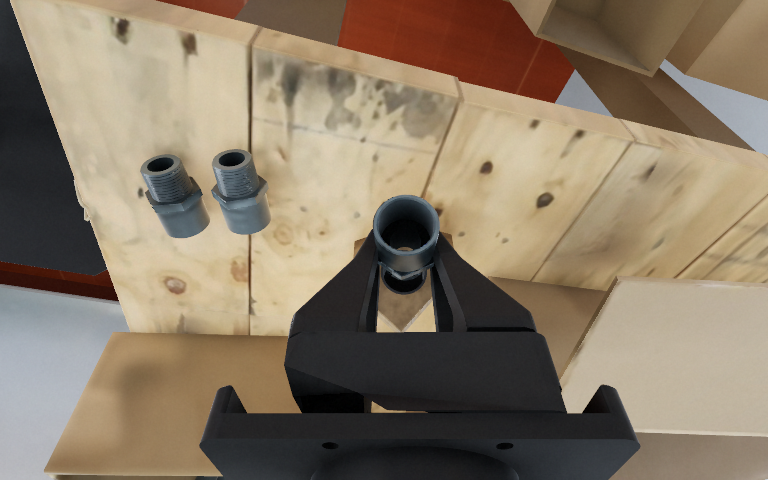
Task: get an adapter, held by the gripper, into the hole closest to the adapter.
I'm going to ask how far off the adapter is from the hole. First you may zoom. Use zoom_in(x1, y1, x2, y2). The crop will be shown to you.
zoom_in(350, 210, 470, 330)
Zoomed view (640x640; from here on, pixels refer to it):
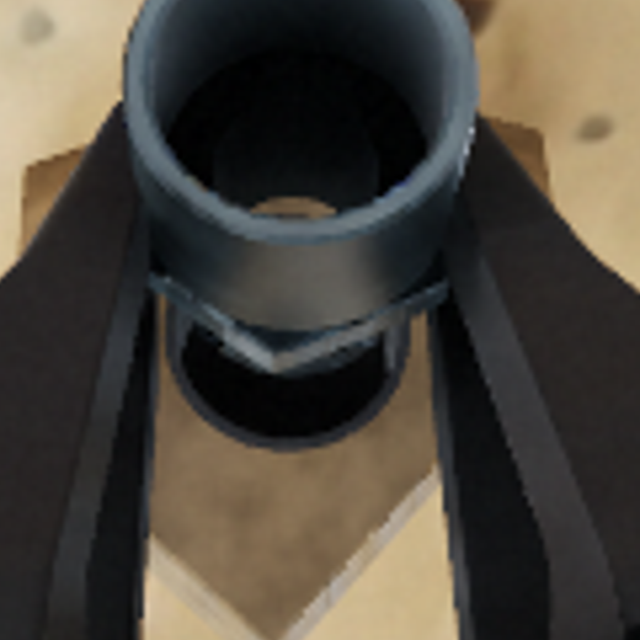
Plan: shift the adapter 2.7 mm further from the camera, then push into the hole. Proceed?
Yes. It's already straight, so go ahead.
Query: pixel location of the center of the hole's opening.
(286, 330)
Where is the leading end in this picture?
(291, 266)
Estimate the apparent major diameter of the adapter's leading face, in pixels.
232 px
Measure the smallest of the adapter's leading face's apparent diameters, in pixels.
217 px
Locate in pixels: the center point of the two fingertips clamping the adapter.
(290, 153)
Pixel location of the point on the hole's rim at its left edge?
(176, 321)
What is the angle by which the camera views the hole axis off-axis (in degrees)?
17 degrees
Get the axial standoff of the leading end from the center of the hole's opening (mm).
29.2 mm
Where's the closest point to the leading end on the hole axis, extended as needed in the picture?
(293, 237)
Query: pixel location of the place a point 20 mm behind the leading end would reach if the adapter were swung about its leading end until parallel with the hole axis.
(297, 189)
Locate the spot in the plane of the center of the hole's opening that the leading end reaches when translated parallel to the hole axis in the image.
(285, 356)
